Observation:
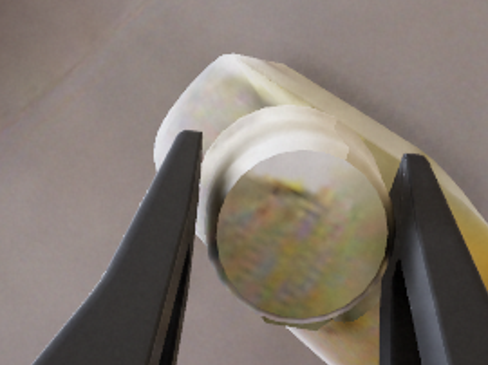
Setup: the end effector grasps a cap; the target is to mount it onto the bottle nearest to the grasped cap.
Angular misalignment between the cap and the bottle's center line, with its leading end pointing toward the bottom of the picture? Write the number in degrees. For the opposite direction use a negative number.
-3.9
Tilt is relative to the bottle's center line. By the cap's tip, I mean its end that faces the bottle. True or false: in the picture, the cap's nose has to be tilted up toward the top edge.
False
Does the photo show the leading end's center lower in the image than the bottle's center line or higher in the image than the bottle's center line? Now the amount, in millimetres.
Higher, 15.0 mm
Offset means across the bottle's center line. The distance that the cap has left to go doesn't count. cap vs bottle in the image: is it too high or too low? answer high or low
high
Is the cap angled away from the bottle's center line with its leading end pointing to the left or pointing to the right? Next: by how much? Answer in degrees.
Left, 9.9 degrees
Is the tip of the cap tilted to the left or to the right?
The tip is tilted to the left.
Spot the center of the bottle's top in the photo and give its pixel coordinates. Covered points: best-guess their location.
(299, 266)
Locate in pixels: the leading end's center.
(288, 197)
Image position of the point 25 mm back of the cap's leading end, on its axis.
(301, 232)
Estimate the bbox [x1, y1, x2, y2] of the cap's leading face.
[194, 104, 380, 287]
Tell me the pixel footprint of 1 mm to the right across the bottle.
5.5
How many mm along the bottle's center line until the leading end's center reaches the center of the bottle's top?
Unclear from nearly end-on: about 6 to 24 mm. A side view would help.
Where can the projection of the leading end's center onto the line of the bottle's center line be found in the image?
(289, 289)
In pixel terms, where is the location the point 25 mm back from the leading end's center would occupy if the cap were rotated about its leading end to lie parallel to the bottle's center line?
(269, 219)
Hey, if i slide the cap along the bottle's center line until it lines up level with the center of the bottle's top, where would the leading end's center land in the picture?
(298, 184)
